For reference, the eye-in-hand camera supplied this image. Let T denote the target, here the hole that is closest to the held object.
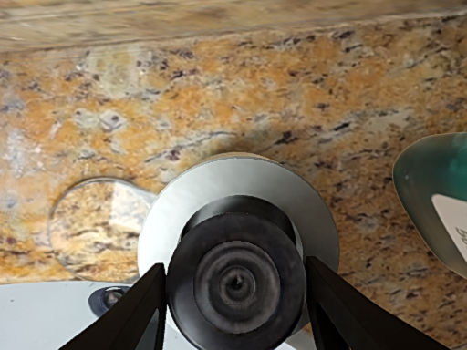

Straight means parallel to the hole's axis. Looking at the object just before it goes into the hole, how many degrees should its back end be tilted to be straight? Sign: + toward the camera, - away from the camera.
-22°
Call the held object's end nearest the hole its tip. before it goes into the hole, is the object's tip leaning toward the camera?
no
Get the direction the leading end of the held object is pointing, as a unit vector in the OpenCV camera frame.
[0.00, 0.26, 0.97]
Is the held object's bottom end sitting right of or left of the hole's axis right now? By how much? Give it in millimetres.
Left, 2.2 mm
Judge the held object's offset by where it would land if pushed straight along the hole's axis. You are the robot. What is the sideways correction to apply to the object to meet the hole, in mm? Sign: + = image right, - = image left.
+2.2 mm
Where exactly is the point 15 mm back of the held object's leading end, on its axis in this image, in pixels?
(236, 284)
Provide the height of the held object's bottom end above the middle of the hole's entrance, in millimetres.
11.7 mm
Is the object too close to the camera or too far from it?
Too far
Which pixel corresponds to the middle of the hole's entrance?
(239, 257)
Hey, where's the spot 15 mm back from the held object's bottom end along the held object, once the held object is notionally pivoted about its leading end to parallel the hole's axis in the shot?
(237, 303)
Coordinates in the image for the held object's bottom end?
(235, 281)
